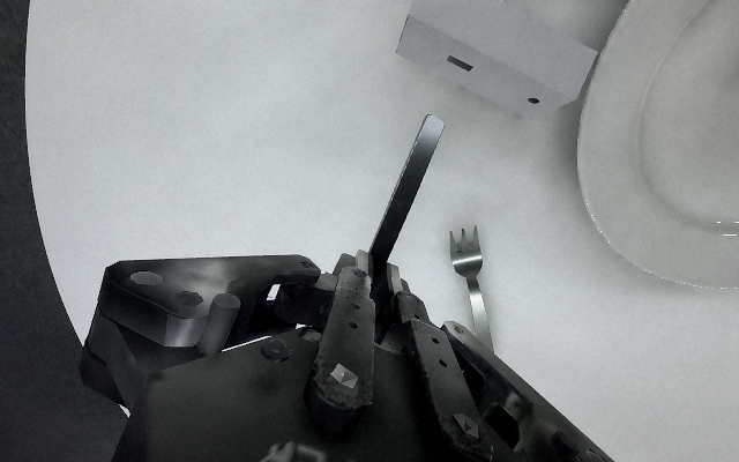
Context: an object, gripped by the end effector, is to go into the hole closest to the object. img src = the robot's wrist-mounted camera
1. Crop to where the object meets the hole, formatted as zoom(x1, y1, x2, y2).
zoom(320, 40, 510, 230)
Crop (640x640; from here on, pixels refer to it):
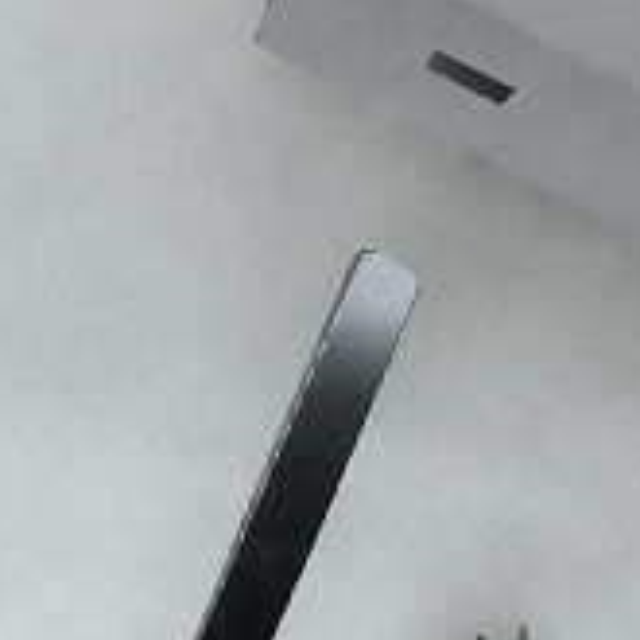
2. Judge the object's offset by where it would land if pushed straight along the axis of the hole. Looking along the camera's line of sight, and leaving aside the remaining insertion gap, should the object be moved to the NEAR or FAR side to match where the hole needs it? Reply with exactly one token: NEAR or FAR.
NEAR
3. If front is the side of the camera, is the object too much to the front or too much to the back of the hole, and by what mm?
Too much to the back, 3.7 mm.
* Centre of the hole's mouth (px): (469, 78)
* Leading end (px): (389, 264)
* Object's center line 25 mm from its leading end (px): (324, 416)
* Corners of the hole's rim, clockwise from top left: (435, 49), (516, 90), (501, 106), (423, 66)
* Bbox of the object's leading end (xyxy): [354, 244, 424, 284]
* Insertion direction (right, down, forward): [0.39, -0.92, -0.05]
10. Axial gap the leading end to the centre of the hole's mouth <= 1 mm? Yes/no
No
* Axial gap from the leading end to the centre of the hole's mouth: 27.7 mm
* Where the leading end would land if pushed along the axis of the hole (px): (464, 91)
